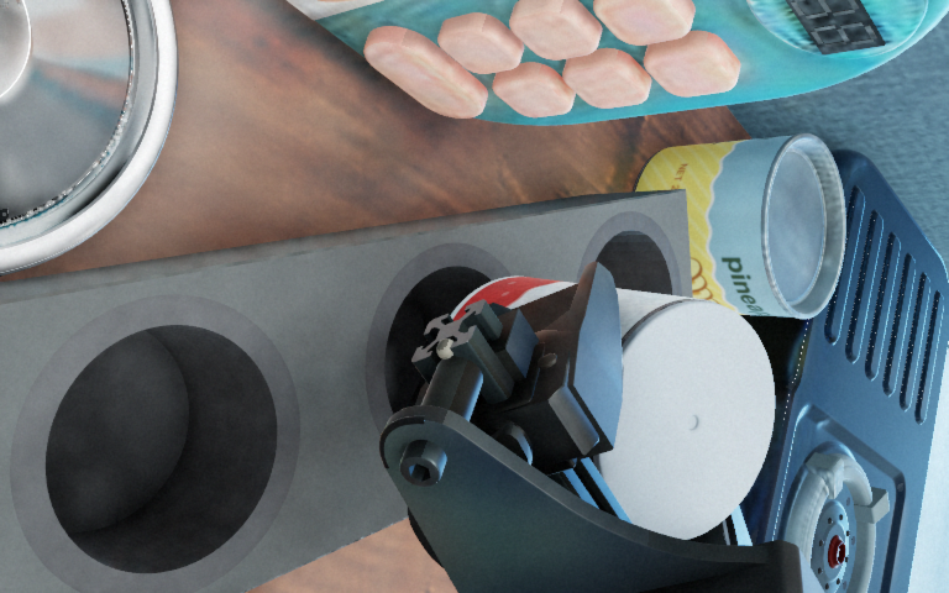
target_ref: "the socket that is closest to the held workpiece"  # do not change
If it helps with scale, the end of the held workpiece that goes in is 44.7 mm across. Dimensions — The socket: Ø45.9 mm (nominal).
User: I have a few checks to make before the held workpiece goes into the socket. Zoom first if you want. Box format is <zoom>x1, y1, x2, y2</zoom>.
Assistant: <zoom>290, 63, 820, 593</zoom>
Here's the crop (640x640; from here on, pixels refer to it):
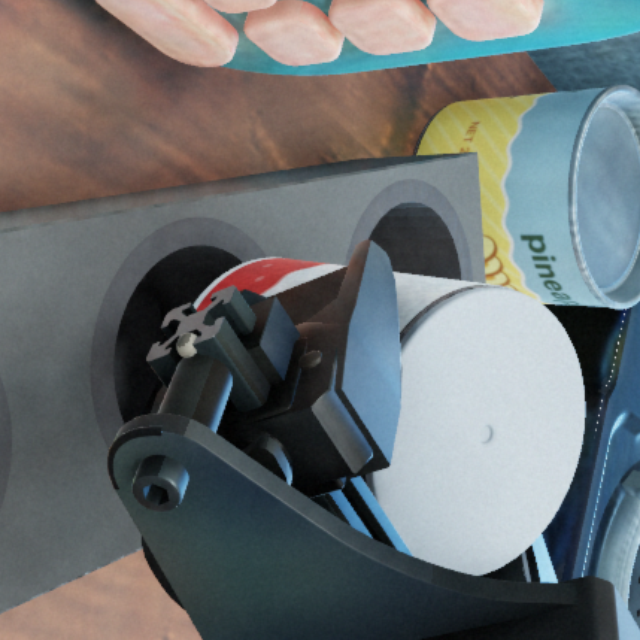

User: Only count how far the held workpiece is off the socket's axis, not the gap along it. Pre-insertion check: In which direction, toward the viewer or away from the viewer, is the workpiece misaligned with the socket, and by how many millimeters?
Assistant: Away from the viewer, 4.5 mm

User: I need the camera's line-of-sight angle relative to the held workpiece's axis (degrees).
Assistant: 36

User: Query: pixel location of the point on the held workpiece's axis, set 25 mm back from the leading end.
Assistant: (343, 392)

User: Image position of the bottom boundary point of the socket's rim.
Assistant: (187, 473)

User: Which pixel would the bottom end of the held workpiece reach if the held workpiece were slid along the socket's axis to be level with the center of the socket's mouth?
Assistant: (215, 363)

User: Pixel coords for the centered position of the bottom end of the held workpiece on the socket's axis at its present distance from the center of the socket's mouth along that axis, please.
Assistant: (249, 364)

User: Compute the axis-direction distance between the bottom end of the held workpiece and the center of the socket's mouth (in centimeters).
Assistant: 1.35

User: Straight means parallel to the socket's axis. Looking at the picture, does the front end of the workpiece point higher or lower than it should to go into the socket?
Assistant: higher

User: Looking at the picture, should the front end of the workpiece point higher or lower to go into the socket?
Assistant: lower

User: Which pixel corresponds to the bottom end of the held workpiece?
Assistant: (264, 368)

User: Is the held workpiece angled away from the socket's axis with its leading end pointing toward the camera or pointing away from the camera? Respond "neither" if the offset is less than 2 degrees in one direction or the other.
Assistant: away

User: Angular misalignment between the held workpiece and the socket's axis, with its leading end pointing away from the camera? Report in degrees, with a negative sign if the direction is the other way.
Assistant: 14

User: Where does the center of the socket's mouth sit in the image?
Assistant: (200, 358)

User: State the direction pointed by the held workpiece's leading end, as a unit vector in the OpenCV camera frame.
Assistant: [-0.53, -0.10, 0.85]

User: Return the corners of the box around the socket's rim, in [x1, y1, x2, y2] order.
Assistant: [114, 245, 275, 472]
